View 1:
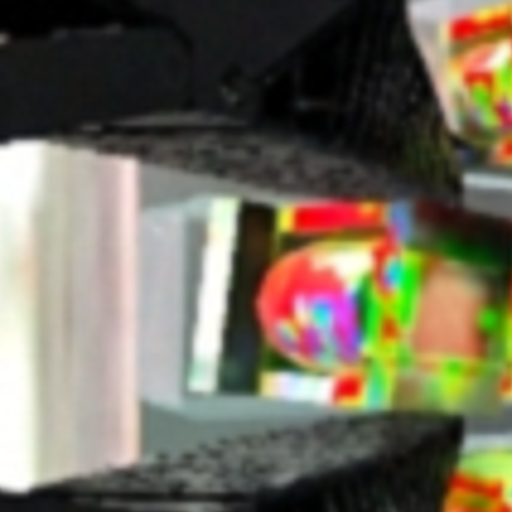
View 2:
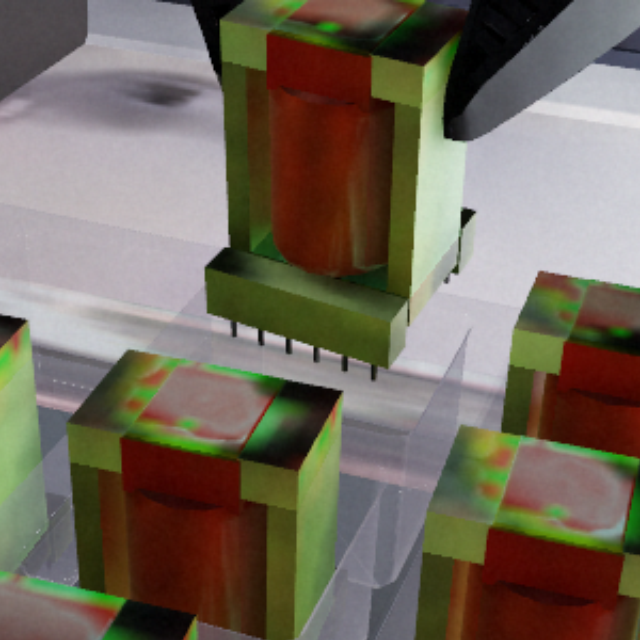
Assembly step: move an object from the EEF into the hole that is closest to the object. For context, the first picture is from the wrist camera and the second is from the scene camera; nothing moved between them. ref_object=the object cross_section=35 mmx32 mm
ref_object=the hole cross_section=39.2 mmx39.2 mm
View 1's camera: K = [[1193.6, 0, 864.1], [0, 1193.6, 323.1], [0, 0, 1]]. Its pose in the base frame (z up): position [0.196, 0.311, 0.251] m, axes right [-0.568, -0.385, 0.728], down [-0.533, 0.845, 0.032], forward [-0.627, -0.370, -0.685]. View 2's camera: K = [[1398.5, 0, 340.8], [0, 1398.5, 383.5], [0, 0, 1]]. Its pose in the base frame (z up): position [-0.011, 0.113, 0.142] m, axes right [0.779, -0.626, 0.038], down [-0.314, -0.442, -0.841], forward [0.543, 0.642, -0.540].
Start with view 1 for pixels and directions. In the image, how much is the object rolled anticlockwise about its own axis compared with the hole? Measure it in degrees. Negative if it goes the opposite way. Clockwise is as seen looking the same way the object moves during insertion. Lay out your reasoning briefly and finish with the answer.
Across its leading end, its midline runs from (279, 378) to (296, 237)
Matched to the hole, that would run from (287, 378) to (289, 236)
So it's rolled about 6° clockwise
So: -6
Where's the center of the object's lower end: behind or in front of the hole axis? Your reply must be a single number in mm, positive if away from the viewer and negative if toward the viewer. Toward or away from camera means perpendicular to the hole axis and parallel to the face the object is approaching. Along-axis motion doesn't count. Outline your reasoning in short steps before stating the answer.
View 1: leading end at (288, 307), hole at (301, 310)
View 2: leading end at (343, 308), hole at (330, 348)
Let g be the gap along the axis, d the offset away from view 1's camera, and s the offset downward in view 1
s ≈ -0.4 mm
In view 1 it looks -2.2 mm out along the axis: 0.37 g + 0.93 d = -2.2
In view 2 it looks 6.9 mm out along the axis: 0.85 g - 0.48 d + 0.19 s = 6.9
Solving: g = 5.6 mm, d = -4.6 mm
So: -4.6
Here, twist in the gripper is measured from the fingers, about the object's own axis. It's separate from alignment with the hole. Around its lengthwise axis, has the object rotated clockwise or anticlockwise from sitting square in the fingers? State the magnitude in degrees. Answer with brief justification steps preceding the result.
Across its leading end, its midline runs from (279, 378) to (296, 237)
Square in the fingers, that would run from (288, 378) to (287, 236)
So it's rolled about 7° clockwise
So: Clockwise, 7 deg
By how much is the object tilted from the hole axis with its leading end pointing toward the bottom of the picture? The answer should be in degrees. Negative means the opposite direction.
1
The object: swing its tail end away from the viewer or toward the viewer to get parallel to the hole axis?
Toward
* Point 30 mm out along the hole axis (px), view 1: (372, 314)
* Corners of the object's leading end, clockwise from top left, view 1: (209, 221), (374, 251), (359, 384), (190, 371)
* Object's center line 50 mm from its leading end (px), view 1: (451, 310)
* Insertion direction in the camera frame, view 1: [-0.73, -0.03, 0.69]
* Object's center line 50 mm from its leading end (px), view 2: (349, 29)
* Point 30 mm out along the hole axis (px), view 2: (336, 184)
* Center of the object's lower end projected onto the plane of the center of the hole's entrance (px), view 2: (342, 336)
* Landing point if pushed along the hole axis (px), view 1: (276, 306)
